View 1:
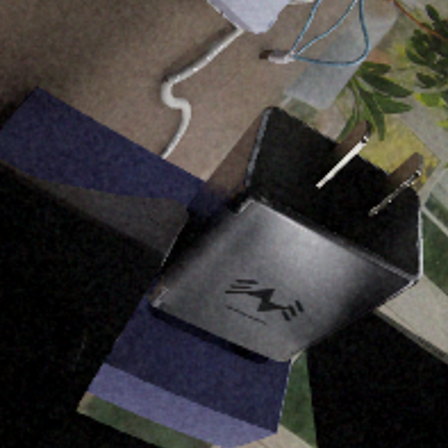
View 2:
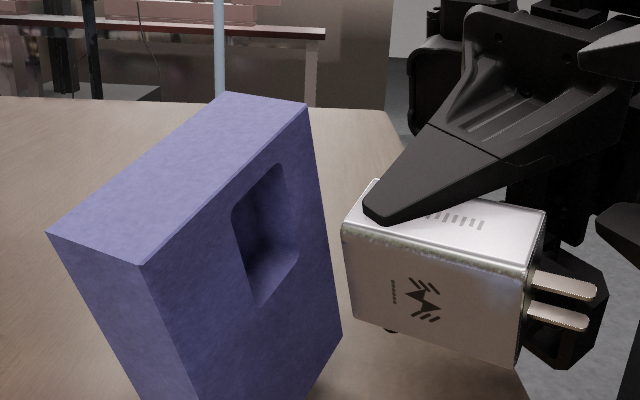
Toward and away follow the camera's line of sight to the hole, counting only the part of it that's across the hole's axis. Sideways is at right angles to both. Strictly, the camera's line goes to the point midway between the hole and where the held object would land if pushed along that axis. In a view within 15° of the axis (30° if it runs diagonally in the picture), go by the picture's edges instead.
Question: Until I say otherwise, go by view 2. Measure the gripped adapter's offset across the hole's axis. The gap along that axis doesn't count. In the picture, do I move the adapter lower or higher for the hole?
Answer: Move it lower in the picture.

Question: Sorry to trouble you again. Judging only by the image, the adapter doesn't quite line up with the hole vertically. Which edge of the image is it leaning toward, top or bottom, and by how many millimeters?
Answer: Top, 4.7 mm

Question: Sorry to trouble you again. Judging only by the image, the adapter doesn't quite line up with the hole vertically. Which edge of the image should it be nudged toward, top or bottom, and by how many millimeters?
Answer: Bottom, 4.7 mm

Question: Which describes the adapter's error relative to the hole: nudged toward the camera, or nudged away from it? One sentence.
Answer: It's nudged away from the camera.

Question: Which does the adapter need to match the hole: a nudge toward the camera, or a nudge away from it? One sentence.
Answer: It needs a nudge toward the camera.

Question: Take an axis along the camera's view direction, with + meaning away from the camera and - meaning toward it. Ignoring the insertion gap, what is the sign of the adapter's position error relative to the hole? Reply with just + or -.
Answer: +
